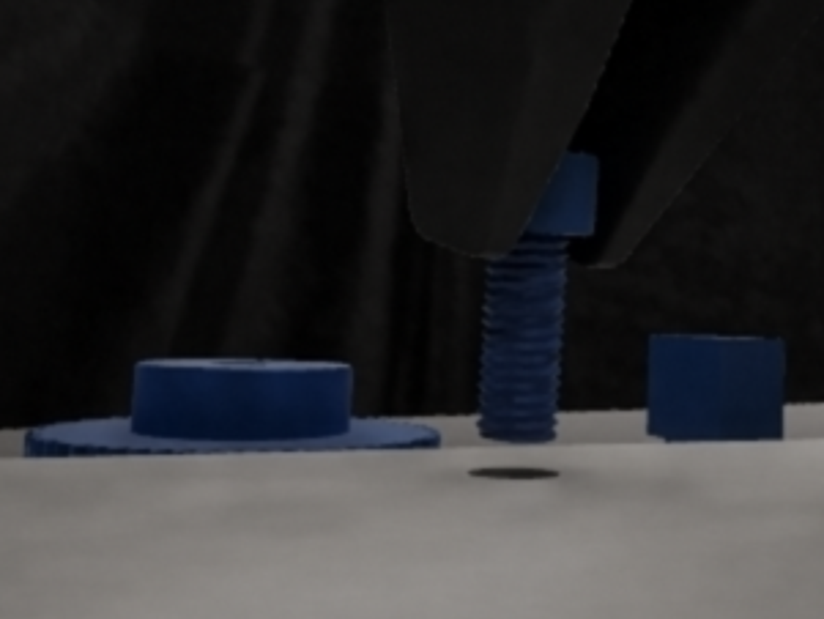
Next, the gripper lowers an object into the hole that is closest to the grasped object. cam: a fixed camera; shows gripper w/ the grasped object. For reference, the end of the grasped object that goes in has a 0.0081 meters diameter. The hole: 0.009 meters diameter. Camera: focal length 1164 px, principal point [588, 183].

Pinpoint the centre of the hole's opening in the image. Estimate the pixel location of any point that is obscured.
[514, 472]
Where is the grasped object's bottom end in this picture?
[515, 434]
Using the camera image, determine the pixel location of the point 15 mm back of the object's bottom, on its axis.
[526, 283]
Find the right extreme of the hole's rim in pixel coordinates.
[560, 473]
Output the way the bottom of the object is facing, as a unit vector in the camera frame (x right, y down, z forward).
[-0.07, 1.00, -0.02]
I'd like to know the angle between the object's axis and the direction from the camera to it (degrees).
79
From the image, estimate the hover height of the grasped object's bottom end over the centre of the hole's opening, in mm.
3.6
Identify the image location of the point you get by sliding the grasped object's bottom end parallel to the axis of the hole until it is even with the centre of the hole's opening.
[514, 471]
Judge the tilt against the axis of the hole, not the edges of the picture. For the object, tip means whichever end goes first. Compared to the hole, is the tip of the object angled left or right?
Left.
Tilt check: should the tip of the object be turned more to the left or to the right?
right
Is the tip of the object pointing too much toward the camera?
No
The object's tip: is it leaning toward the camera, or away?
away
